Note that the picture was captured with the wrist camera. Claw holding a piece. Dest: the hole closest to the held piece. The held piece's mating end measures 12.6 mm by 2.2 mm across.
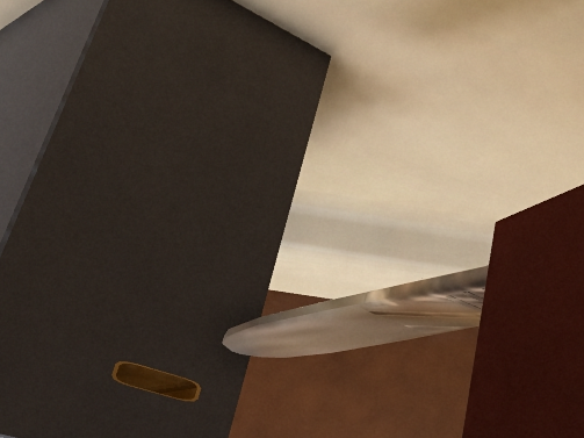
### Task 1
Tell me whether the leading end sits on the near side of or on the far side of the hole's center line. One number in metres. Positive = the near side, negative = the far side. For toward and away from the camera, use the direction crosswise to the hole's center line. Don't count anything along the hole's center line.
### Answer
-0.0043
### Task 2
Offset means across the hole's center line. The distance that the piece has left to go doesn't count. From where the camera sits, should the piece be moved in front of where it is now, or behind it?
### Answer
in front
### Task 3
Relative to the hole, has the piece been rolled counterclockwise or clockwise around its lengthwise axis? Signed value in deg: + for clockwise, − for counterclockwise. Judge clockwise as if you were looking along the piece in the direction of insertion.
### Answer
1
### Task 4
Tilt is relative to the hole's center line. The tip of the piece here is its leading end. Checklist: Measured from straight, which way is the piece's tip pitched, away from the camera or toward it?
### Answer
The tip is pitched 3° away from the camera.
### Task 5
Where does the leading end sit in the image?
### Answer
(237, 347)
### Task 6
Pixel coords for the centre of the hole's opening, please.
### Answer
(157, 381)
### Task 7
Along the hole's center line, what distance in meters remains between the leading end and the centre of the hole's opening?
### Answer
0.0154 m
